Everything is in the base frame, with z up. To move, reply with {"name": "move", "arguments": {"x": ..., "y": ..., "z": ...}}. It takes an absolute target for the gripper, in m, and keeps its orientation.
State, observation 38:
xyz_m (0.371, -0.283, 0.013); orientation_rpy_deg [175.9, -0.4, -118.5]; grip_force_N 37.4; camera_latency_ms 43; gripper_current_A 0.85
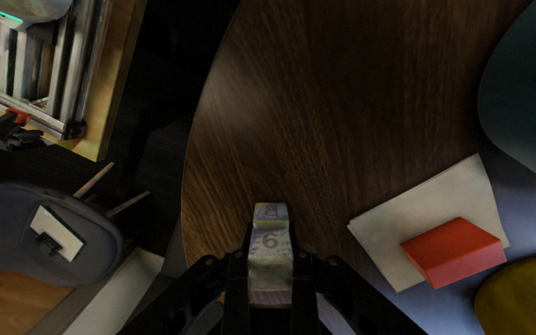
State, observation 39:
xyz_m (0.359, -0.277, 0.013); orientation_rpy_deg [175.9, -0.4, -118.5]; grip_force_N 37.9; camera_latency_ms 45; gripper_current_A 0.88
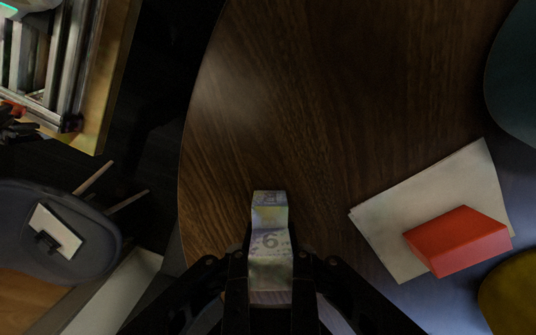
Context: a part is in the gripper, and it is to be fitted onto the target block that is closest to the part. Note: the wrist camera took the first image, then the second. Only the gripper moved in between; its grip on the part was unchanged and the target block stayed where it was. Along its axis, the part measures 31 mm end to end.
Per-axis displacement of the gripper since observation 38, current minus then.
(-0.012, 0.006, 0.000)
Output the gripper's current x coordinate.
0.359
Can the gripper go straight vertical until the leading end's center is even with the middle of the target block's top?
{"name": "move", "arguments": {"x": 0.359, "y": -0.277, "z": 0.011}}
